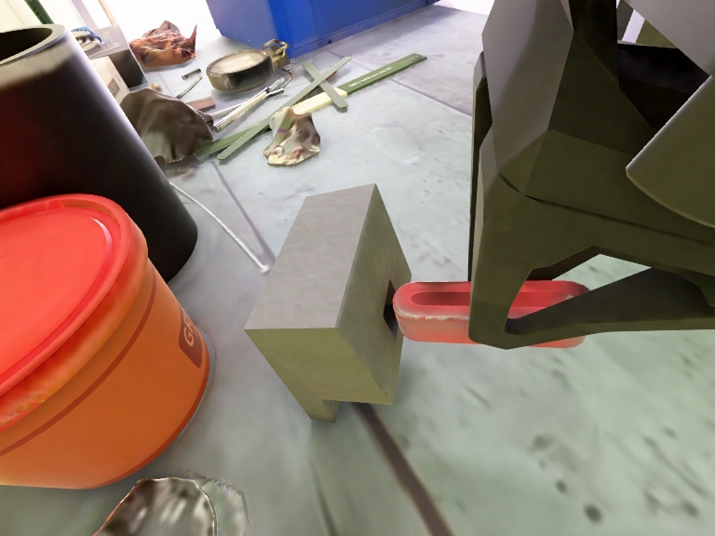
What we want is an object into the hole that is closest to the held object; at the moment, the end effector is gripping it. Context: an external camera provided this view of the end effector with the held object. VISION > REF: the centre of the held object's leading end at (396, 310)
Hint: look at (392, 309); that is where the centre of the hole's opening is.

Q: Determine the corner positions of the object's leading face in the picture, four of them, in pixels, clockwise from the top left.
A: (393, 287), (400, 311), (398, 332), (390, 309)
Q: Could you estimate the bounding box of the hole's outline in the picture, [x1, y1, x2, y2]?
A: [382, 278, 401, 340]
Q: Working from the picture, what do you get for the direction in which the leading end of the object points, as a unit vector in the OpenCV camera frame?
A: [-0.95, 0.02, 0.31]
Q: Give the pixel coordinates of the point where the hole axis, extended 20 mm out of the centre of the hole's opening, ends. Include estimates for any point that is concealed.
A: (443, 307)
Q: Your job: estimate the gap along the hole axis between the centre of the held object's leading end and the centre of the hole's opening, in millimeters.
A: 2.7
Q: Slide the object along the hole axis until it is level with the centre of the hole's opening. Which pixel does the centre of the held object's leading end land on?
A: (389, 310)
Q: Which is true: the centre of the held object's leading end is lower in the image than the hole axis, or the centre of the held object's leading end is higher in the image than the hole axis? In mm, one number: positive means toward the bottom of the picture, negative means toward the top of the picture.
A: +0.4
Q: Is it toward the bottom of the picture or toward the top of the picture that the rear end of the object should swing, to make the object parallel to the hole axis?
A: up
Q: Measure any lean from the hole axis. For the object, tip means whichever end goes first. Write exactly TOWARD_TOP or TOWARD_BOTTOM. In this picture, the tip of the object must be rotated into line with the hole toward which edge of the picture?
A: TOWARD_BOTTOM
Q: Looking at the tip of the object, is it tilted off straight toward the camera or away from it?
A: Toward
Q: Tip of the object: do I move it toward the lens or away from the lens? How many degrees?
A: Away from the lens, 6.2°
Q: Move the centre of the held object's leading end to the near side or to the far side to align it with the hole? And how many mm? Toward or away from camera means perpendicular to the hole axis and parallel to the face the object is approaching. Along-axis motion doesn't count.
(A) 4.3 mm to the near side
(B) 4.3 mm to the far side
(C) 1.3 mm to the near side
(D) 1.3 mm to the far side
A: B
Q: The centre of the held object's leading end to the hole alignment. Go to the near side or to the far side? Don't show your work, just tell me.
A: far side
